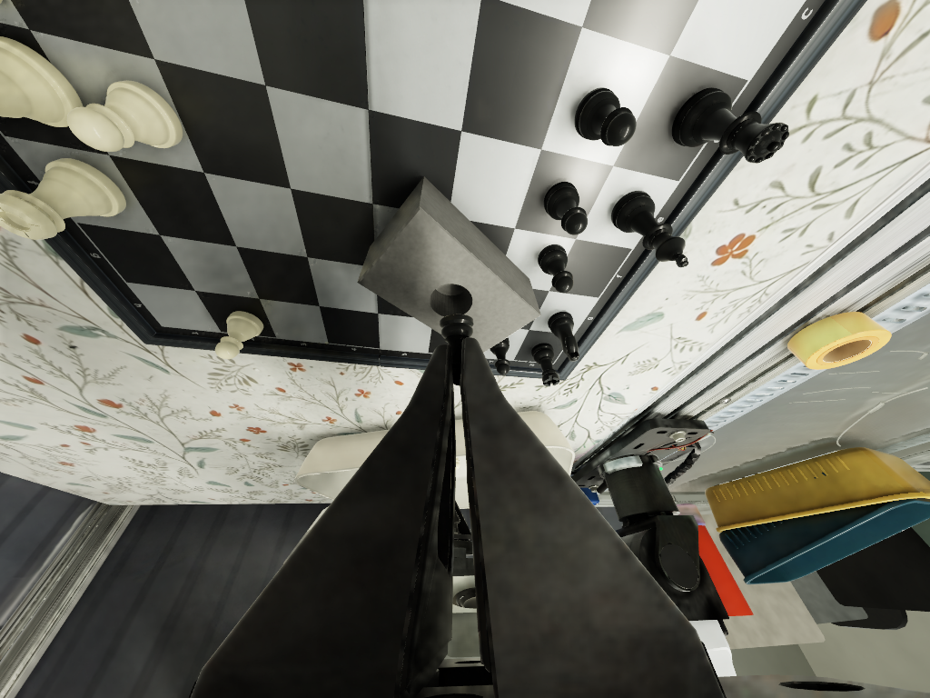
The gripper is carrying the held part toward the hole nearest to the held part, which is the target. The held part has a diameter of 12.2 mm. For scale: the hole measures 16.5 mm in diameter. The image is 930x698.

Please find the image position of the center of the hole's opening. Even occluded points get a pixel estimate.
[451, 301]

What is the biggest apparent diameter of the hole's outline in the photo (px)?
43 px

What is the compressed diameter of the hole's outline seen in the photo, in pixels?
33 px

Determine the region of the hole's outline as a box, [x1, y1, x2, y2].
[429, 283, 472, 317]

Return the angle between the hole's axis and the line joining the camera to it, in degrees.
39.3°

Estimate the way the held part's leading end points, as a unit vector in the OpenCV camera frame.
[-0.06, -0.96, 0.26]

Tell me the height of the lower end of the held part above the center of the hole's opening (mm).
9.9 mm

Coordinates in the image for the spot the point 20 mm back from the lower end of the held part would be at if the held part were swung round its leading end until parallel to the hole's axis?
[457, 363]

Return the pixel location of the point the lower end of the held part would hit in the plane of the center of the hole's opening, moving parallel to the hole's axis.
[456, 302]

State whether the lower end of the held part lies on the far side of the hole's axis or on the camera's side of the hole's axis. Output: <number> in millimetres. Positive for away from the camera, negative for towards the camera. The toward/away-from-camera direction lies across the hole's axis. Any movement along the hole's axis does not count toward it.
+0.5

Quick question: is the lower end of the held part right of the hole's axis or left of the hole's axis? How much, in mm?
right, 1.9 mm

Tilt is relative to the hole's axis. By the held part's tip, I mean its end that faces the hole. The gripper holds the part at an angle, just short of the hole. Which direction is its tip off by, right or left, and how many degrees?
Left, 1.7 degrees

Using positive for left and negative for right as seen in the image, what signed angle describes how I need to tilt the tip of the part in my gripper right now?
-1.7°

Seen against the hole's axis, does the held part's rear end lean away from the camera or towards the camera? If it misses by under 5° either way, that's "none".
away

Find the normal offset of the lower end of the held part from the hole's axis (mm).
1.9 mm
